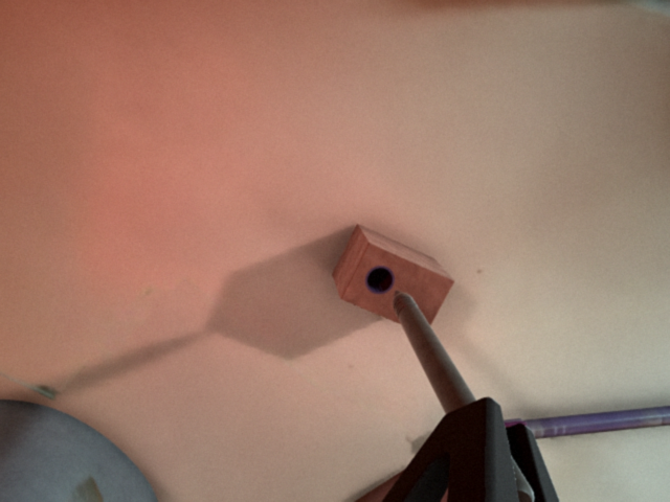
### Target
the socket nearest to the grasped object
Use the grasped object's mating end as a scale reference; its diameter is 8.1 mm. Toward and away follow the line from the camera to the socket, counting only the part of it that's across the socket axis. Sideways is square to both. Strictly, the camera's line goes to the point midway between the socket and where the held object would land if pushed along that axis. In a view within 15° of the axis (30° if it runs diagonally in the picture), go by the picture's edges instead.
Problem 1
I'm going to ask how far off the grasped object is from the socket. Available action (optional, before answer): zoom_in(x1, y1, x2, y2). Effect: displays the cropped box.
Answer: zoom_in(340, 240, 450, 350)
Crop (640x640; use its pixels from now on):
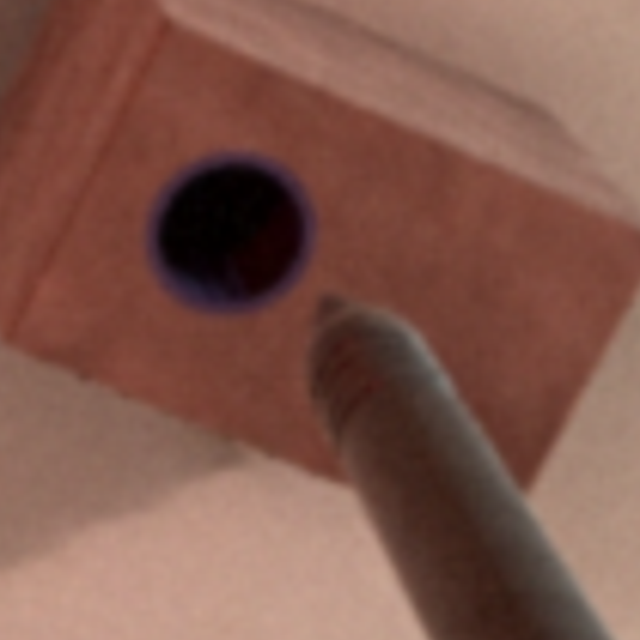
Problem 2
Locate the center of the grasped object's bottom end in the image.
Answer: (324, 297)
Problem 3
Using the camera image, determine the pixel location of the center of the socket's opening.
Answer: (231, 234)
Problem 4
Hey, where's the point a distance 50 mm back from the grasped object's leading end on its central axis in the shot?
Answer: (469, 553)
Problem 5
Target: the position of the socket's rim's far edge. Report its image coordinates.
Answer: (266, 293)
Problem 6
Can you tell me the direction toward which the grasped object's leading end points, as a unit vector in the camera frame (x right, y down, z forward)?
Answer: [-0.06, -0.22, 0.97]
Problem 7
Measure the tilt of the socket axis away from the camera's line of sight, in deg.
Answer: 21.3 deg
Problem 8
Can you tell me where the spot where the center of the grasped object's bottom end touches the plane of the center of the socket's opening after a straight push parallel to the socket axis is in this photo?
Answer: (302, 261)
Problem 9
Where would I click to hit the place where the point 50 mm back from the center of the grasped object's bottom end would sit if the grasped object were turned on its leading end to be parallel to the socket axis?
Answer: (510, 598)
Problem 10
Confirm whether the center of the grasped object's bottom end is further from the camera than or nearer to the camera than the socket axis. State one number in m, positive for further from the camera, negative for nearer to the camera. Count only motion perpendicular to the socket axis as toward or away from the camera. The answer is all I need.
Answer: 0.004
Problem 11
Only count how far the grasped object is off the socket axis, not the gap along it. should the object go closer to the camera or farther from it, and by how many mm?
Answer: closer to the camera, 4 mm
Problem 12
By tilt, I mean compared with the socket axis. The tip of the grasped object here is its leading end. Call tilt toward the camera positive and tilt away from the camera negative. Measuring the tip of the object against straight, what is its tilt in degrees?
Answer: -4.1°
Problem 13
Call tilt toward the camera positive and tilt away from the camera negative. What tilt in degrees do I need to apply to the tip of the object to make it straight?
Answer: +4.1°
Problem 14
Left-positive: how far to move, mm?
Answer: 3 mm
